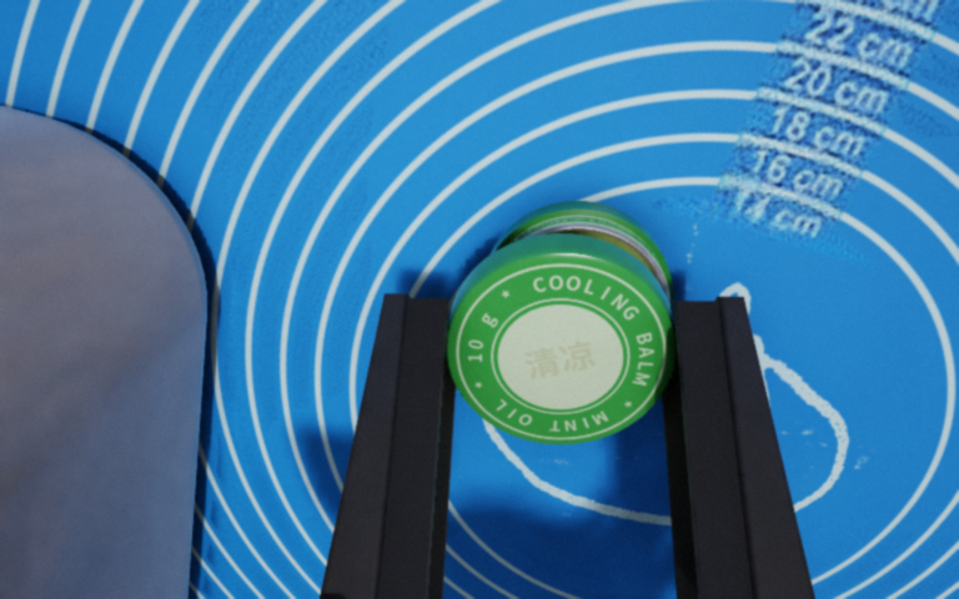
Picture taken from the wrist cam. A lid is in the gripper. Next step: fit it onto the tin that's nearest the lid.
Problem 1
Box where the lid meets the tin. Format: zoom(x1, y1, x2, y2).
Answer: zoom(370, 150, 780, 560)
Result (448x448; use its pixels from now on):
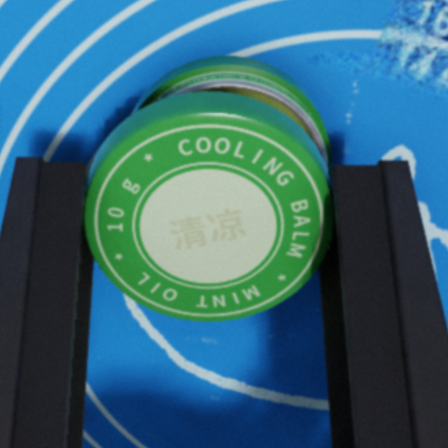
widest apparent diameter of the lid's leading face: 243 px
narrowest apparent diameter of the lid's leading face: 207 px
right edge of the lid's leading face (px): [330, 198]
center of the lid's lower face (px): [206, 202]
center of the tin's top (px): [225, 177]
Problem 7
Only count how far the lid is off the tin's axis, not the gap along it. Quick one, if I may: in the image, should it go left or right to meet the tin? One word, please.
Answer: right
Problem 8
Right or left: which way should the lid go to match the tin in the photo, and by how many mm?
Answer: Right, 4 mm
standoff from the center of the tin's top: 0.011 m
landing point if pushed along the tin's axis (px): [206, 178]
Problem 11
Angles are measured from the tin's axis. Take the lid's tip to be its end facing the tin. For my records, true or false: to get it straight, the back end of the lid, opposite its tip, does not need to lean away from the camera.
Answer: True
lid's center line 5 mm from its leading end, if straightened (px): [206, 215]
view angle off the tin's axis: 25°
